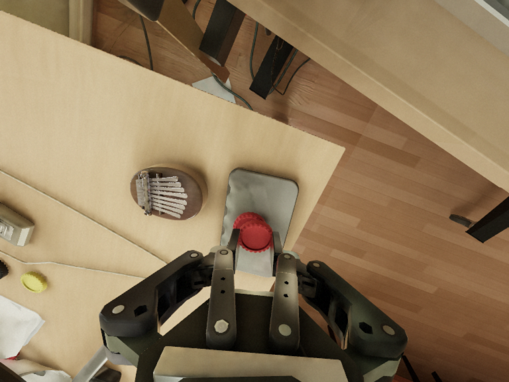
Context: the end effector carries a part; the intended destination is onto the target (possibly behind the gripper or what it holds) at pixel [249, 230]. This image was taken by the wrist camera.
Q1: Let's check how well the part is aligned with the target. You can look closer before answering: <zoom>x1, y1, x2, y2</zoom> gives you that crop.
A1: <zoom>210, 180, 310, 280</zoom>
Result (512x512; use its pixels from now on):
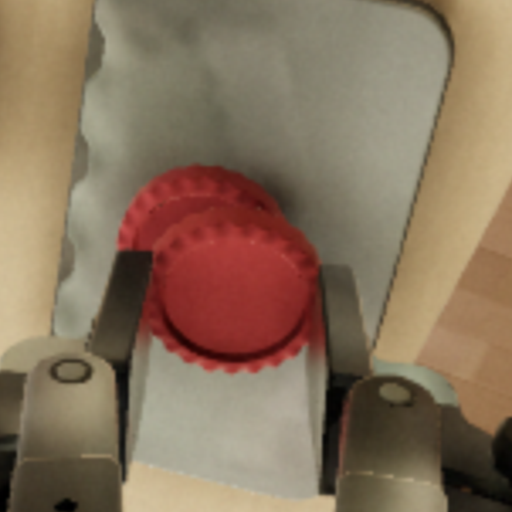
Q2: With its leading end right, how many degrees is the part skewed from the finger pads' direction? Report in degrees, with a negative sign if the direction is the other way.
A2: 0
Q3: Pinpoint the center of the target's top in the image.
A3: (201, 258)
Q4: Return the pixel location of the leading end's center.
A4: (234, 280)
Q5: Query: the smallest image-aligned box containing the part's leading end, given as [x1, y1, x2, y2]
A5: [145, 204, 324, 351]
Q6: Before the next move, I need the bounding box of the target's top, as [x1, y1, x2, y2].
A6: [116, 179, 288, 331]
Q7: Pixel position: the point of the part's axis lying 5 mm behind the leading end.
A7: (233, 298)
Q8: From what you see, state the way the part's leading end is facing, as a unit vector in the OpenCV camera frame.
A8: [0.03, -0.41, 0.91]
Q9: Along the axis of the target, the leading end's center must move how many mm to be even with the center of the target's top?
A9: 5.5 mm
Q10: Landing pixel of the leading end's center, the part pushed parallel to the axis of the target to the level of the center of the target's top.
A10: (237, 264)
